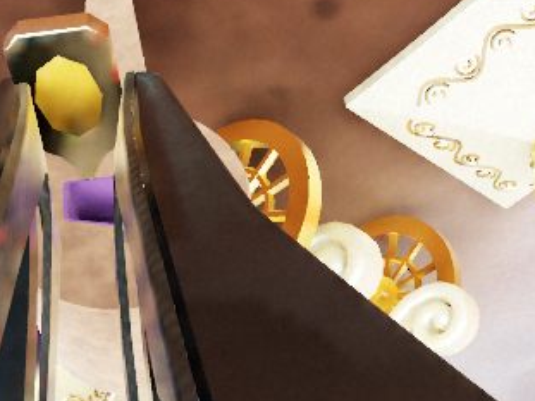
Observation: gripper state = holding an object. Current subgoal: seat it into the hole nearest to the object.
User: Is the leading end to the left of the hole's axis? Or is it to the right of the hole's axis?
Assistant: Left
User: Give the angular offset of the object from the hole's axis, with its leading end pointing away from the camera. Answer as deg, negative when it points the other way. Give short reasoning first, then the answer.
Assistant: If it were straight, the object would be seen about 39° from end-on
It's seen about 43° from end-on
Its tail end leans 43 - 39 = 4° further from the camera, so its leading end points nearer to the camera
Answer: -4
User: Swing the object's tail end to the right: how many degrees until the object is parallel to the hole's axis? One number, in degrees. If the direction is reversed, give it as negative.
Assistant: 1
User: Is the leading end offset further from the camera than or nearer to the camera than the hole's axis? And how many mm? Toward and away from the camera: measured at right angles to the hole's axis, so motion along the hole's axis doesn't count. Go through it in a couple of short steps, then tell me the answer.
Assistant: Leading end at (91, 174), hole at (121, 199)
Gap along the axis ≈ 23.4 mm
Pushed straight in, it lands at (114, 266)
Its miss has a component of 63.8 px nearer to the camera
Scale that way ≈ 5.17 px/mm
Offset = 63.8 / 5.17 = 12.3 mm
Answer: Nearer, 12.3 mm
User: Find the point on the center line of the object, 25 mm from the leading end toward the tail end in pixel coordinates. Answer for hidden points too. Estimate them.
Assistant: (53, 22)
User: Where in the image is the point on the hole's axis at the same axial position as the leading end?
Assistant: (101, 102)
